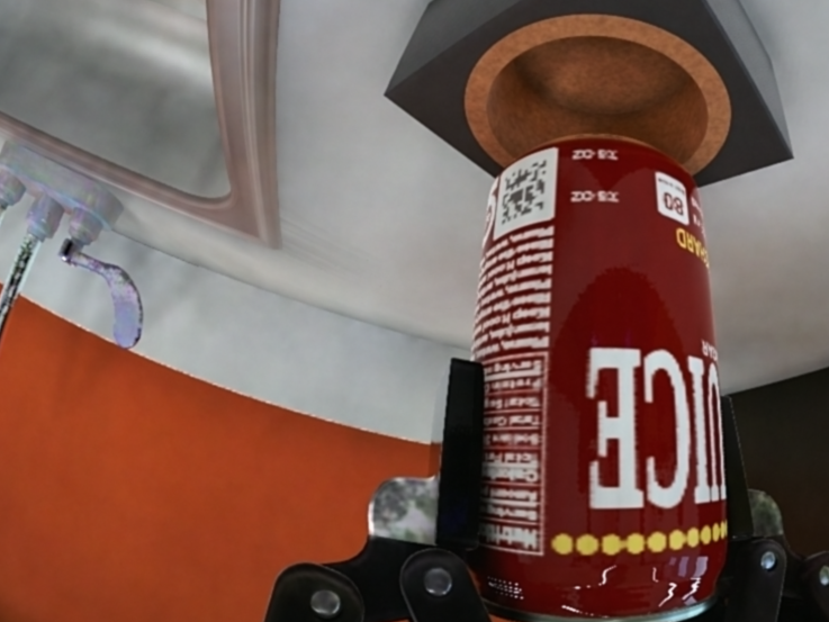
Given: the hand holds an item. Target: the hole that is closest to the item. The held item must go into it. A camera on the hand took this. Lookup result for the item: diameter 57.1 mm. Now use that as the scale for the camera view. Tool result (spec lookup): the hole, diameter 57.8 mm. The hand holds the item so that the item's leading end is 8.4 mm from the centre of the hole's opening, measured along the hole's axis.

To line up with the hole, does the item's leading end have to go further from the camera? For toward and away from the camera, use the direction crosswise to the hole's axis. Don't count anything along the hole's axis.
no
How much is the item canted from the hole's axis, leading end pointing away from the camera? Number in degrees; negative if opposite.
-1
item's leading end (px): (594, 188)
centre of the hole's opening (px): (596, 123)
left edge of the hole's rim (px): (487, 116)
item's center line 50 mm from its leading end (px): (594, 367)
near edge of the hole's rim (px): (603, 36)
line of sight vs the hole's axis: 48°
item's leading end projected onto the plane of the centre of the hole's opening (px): (596, 164)
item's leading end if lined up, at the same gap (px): (594, 148)
